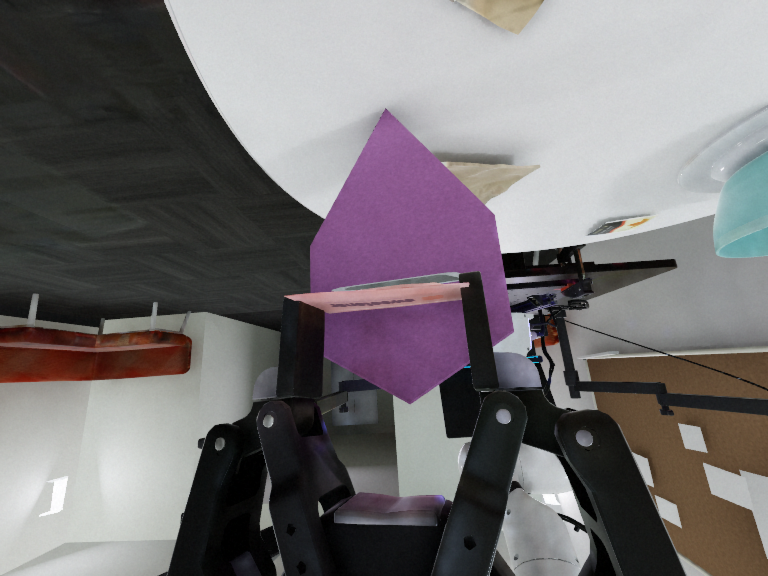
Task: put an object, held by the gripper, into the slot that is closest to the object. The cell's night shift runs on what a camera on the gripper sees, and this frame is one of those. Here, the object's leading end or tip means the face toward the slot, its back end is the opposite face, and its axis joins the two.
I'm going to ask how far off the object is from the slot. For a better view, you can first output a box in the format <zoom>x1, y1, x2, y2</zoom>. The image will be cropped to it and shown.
<zoom>320, 200, 560, 440</zoom>
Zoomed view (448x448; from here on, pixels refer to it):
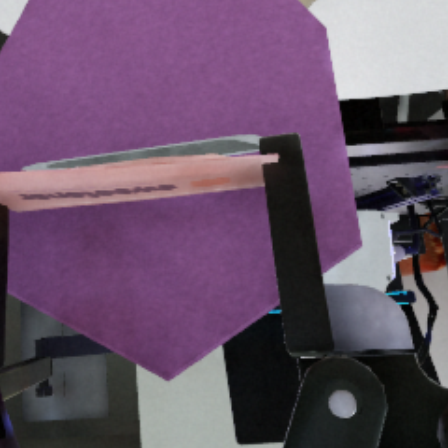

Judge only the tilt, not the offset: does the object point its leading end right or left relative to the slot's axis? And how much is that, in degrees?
0°

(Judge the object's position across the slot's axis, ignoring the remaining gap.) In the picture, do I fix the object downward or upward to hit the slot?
Fix it upward in the picture.

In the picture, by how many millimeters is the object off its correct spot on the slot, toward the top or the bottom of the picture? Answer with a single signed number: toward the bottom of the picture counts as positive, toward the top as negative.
+17.9 mm

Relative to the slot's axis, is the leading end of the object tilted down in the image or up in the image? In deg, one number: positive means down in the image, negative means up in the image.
1

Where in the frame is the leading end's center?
(137, 199)

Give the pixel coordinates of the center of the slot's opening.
(149, 156)

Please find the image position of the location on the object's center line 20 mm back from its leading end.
(114, 182)

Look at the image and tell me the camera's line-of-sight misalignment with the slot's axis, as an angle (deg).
18

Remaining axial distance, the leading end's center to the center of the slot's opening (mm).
32.0 mm

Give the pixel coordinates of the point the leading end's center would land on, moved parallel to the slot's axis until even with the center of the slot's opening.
(163, 217)
